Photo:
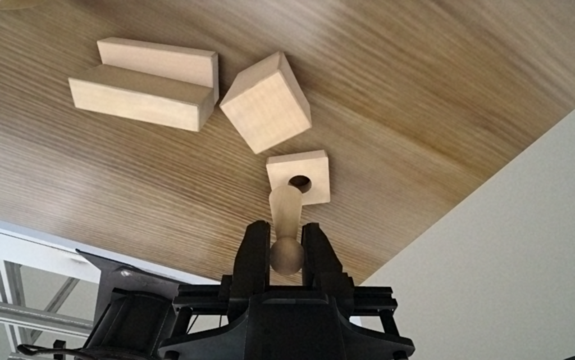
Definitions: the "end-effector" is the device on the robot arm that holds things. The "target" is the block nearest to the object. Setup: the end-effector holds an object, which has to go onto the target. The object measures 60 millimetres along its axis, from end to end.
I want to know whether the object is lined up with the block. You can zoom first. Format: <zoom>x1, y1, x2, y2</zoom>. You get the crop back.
<zoom>220, 80, 410, 270</zoom>
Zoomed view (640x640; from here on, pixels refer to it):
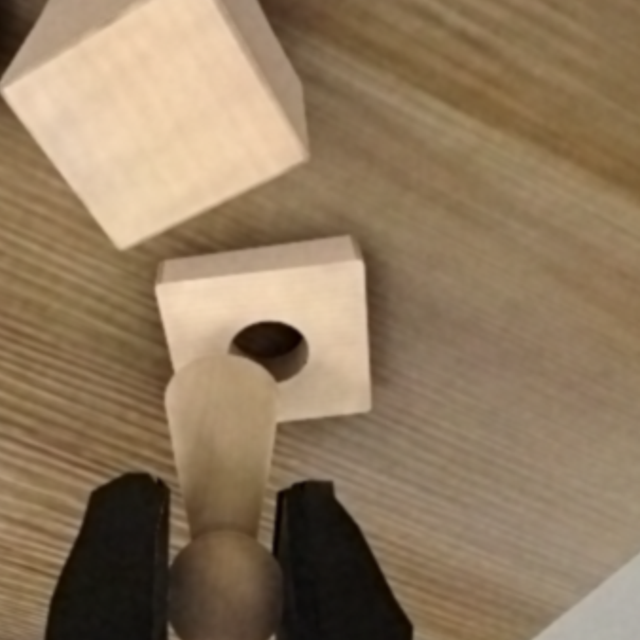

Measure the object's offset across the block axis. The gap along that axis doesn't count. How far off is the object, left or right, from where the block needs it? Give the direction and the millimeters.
11 mm left

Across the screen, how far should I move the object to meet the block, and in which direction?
11 mm to the right

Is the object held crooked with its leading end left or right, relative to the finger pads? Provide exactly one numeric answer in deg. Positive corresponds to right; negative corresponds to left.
0
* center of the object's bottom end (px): (222, 399)
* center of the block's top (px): (269, 352)
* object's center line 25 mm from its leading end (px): (223, 484)
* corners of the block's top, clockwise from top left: (153, 284), (364, 258), (374, 412), (188, 432)
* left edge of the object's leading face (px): (165, 400)
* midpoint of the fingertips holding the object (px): (223, 524)
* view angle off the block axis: 38°
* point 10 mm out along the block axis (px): (271, 379)
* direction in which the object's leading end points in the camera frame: [-0.01, -0.59, 0.81]
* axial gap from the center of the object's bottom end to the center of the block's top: 0.016 m
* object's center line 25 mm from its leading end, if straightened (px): (221, 485)
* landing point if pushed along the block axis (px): (223, 352)
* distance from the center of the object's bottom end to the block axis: 0.011 m
